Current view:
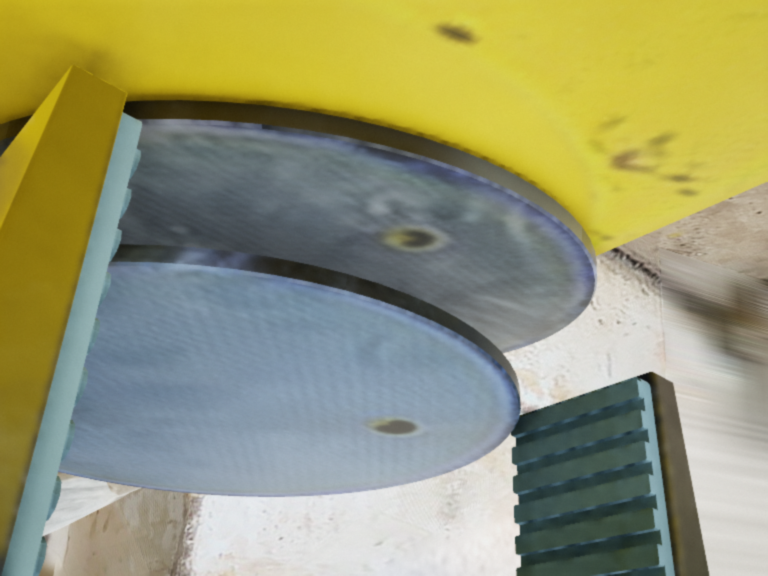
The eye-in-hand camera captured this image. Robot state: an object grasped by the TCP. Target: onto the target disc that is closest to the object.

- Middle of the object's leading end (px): (214, 402)
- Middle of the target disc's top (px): (272, 289)
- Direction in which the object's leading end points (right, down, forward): [0.02, -0.88, 0.48]
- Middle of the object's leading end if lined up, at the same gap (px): (261, 390)
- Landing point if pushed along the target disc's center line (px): (227, 308)
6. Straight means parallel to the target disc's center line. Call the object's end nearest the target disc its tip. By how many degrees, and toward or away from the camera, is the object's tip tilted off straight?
9 degrees, away from the camera.
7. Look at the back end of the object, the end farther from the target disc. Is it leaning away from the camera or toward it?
Toward it
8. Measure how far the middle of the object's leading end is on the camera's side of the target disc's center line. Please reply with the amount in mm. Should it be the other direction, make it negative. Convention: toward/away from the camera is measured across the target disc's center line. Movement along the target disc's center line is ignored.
-11
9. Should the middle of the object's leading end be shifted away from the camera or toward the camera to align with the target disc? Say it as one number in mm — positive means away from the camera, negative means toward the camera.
-11
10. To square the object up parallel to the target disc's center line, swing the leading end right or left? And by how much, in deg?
Right, 1°
